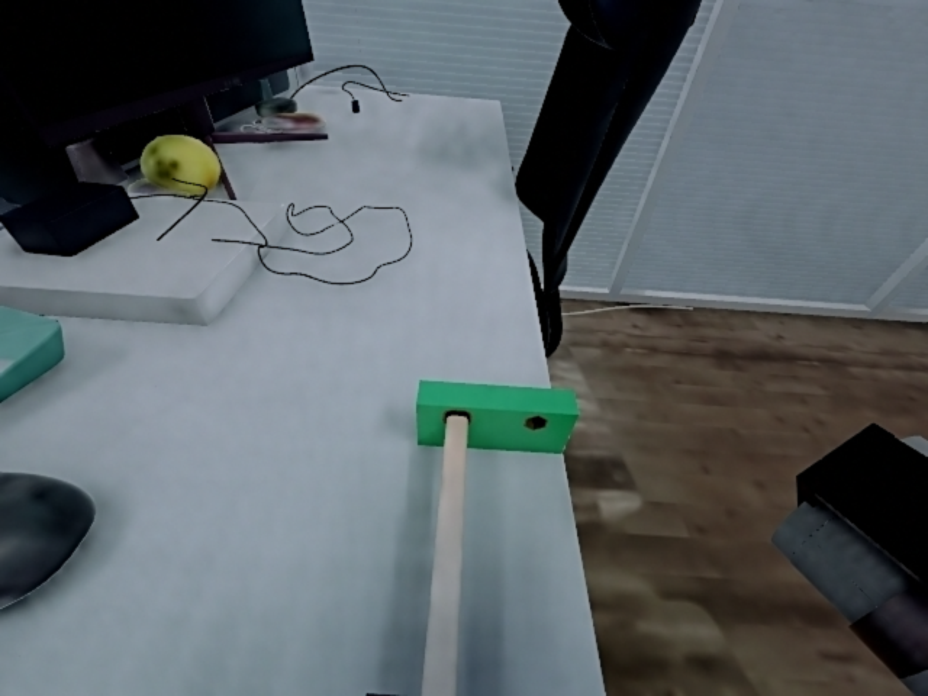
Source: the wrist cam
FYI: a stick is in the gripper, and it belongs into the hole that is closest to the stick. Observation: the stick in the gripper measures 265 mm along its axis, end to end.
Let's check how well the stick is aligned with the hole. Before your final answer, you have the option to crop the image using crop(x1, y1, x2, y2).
crop(400, 350, 550, 500)
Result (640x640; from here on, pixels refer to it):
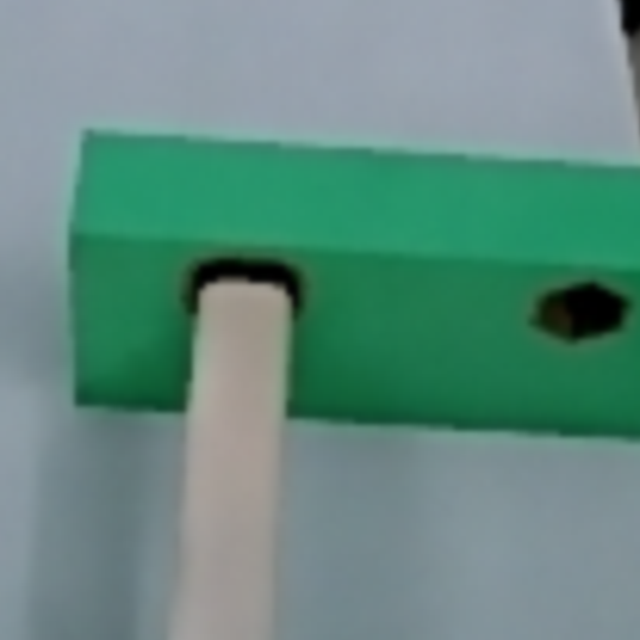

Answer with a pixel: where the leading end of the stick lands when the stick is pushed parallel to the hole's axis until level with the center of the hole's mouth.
(244, 301)

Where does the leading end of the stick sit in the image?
(244, 306)

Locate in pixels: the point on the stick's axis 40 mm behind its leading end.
(226, 563)

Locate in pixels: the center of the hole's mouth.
(244, 291)

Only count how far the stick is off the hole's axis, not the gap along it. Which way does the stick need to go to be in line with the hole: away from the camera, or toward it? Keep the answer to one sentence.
It needs to go toward the camera.

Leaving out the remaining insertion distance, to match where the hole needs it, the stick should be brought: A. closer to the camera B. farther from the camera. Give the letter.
A
